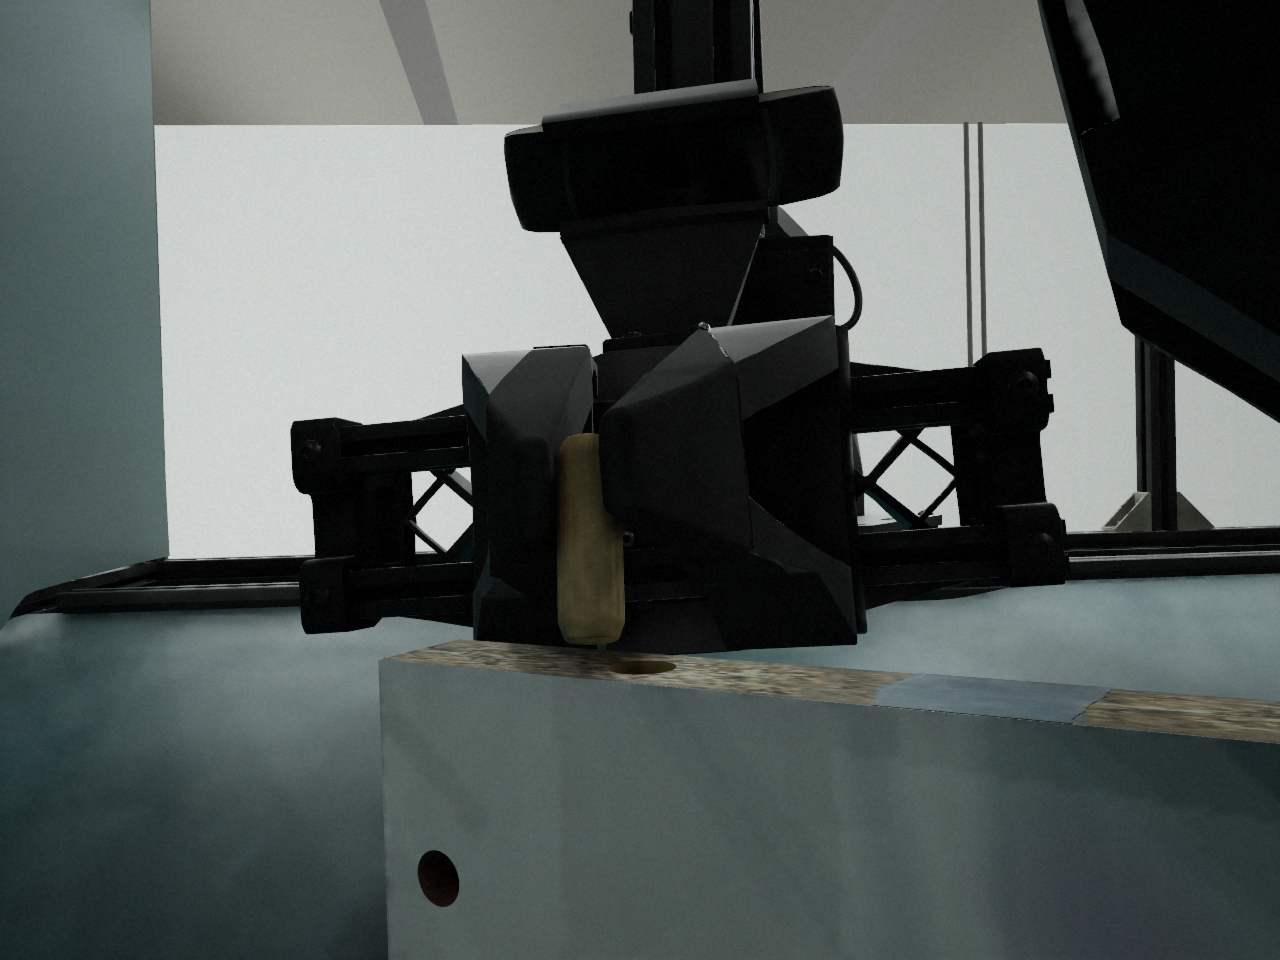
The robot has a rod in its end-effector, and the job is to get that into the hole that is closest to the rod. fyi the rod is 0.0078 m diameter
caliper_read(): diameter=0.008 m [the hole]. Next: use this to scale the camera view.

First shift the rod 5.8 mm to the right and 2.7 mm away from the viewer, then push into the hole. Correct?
No. Tilt the rod's rear end 20° toward the viewer, pivoting on its leading end. Then make that move, and slide it straight in.

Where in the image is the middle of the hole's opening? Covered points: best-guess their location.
(642, 667)

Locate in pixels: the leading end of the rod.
(592, 641)

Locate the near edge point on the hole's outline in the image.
(643, 675)

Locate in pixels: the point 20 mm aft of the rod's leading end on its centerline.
(588, 477)

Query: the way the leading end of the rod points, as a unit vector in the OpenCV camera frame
[0.04, 0.94, -0.33]

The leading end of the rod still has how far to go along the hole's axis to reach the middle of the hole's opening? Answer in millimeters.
3.8 mm

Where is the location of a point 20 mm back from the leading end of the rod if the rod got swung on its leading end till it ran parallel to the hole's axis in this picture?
(587, 467)

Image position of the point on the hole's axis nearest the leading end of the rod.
(641, 635)

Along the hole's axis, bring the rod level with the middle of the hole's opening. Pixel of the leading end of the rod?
(592, 674)
